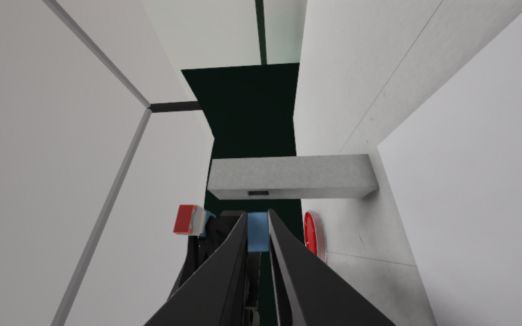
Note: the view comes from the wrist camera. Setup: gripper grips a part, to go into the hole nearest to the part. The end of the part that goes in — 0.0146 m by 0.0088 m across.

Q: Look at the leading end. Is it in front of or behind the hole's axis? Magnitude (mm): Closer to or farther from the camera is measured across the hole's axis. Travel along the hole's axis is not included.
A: Hard to tell from this view: somewhere between 6.0 mm in front and 4.0 mm behind. I'd look again from closer, or from another side.
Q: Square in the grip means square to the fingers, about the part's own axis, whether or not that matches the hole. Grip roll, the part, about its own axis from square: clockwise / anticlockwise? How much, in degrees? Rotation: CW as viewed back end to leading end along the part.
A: 6 degrees anticlockwise
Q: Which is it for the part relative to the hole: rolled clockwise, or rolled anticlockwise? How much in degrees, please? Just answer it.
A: 0 degrees
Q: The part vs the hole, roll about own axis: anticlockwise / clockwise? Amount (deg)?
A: 0 degrees
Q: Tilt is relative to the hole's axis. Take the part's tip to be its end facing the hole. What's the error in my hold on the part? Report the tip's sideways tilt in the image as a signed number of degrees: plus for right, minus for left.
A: -3°
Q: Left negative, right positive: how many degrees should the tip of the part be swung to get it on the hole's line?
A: 3°
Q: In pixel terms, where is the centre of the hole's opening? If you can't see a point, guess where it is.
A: (258, 193)
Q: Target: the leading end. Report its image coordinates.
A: (257, 211)
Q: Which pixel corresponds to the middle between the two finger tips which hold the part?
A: (257, 218)
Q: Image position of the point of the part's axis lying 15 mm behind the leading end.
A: (258, 236)
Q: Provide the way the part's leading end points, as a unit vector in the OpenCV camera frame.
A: [-0.03, -0.93, 0.37]
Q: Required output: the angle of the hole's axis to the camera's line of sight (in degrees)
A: 72
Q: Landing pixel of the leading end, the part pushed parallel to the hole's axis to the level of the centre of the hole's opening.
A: (258, 193)
